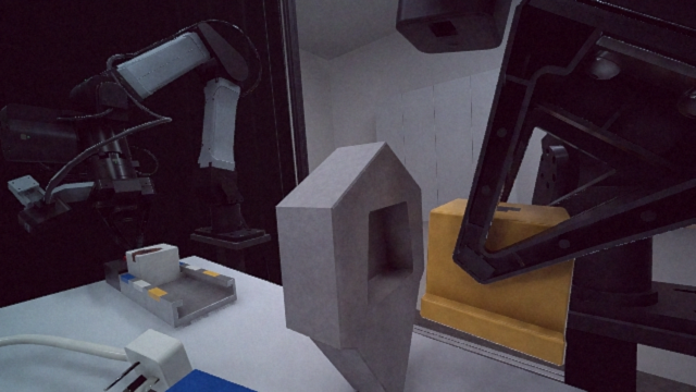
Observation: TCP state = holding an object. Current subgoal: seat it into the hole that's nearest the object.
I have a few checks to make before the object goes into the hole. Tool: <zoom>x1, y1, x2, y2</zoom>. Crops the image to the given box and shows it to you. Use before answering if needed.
<zoom>320, 82, 630, 392</zoom>
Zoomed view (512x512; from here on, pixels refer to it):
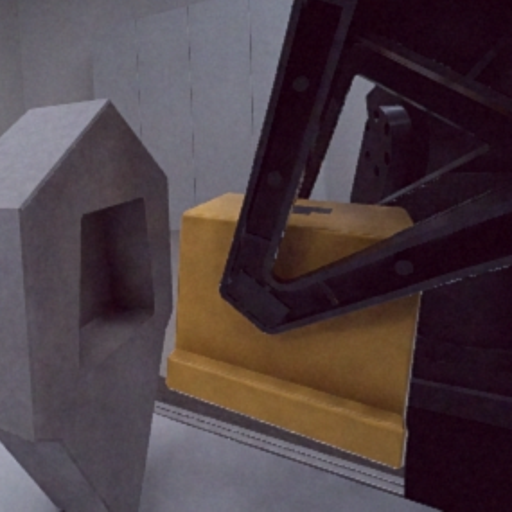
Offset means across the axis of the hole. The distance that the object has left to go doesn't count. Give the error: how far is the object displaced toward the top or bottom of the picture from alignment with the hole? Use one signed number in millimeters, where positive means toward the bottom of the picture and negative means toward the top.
-2.3 mm
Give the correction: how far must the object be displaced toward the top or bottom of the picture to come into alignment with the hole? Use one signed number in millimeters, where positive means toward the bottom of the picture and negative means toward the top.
+2.3 mm
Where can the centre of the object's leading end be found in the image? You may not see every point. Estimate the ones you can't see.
(201, 275)
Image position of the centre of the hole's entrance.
(120, 274)
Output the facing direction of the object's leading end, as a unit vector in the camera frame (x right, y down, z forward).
[-0.81, -0.08, 0.57]
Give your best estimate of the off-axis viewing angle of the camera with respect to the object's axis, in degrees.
76 degrees
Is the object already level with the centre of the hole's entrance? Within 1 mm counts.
no
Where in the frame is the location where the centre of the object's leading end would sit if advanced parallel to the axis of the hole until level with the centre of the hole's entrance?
(120, 266)
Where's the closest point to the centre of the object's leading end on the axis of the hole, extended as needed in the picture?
(201, 283)
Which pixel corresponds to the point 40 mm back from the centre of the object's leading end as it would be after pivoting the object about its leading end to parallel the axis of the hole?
(373, 293)
